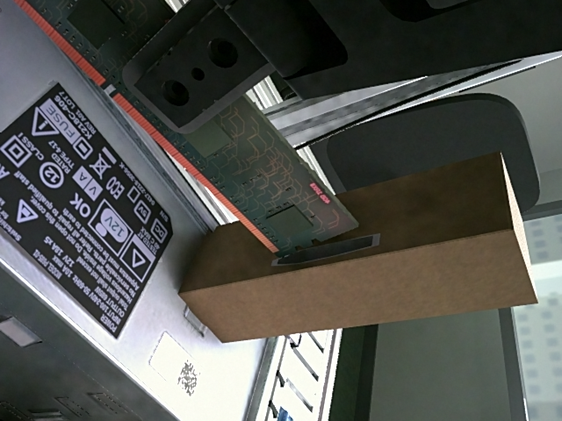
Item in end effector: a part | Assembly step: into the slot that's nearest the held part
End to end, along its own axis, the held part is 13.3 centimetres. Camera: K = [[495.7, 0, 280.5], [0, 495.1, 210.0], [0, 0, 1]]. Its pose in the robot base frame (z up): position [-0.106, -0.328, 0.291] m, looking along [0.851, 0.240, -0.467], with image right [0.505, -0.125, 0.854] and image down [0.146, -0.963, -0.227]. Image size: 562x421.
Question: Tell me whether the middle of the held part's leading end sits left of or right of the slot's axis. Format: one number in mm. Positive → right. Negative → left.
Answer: 0.1

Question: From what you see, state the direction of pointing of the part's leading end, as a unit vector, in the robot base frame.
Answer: [0.78, -0.60, 0.18]

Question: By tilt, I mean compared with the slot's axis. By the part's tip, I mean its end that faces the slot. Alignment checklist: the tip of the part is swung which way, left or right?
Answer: right

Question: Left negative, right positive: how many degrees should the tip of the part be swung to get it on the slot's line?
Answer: -10°

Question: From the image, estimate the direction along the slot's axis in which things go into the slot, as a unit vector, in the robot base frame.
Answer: [0.78, -0.63, 0.00]

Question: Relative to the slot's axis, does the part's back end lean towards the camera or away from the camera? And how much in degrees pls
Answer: away, 4°

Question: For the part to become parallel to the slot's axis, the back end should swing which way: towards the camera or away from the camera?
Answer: towards
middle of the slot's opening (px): [322, 251]
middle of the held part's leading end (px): [316, 242]
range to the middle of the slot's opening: 15.7 cm
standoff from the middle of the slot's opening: 4.3 mm
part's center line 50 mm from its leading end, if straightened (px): [232, 109]
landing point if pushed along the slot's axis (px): [322, 251]
